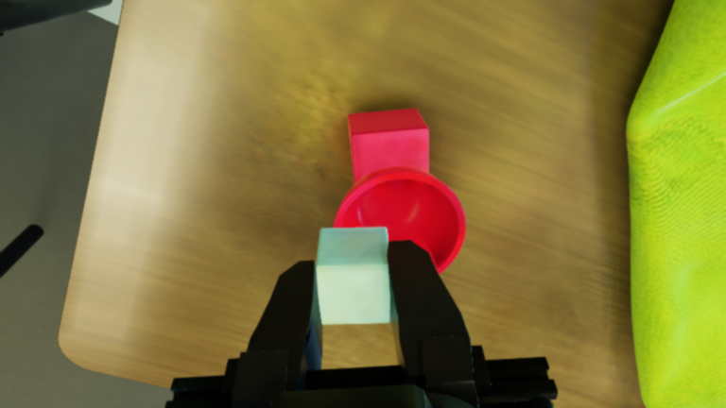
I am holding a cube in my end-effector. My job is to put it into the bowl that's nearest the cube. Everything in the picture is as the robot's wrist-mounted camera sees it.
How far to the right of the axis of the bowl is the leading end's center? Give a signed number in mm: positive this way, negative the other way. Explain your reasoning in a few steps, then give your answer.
Leading end at [354, 255], bowl at [400, 234]
Gap along the axis ≈ 0.9 mm
Pushed straight in, it lands at [354, 253]
Its miss has a component of 48.7 px left
Scale that way ≈ 2.83 px/mm
Offset = 48.7 / 2.83 = 17.2 mm
Answer: -17.2

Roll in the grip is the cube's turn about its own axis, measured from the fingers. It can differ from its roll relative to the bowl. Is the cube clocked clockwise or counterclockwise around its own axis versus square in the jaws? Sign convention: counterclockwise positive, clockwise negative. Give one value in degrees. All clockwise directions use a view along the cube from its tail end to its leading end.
-3

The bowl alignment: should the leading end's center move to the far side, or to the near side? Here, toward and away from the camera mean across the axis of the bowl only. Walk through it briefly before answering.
Leading end at [354, 255], bowl at [400, 234]
Gap along the axis ≈ 0.9 mm
Pushed straight in, it lands at [354, 253]
Its miss has a component of 10.6 px to the far side
Scale that way ≈ 2.4 px/mm
Offset = 10.6 / 2.4 = 4.4 mm
Answer: Near side

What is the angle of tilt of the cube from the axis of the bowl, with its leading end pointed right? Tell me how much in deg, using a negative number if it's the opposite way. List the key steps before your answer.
Leading end at [354, 255]
20 mm back along its center line: [354, 289]
If it were straight, that would be at [358, 289]
The difference has a component of 3.8 px left
At about 3.14 px/mm, that's 3.8 / 3.14 = 1.2 mm
Its tail end leans asin(1.2 / 20) = 3° that way, so its leading end points right
Answer: +3

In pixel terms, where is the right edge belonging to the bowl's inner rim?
[459, 223]

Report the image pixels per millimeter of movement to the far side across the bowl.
2.4

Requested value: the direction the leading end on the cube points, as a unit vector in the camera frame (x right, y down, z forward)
[-0.01, -0.46, 0.89]
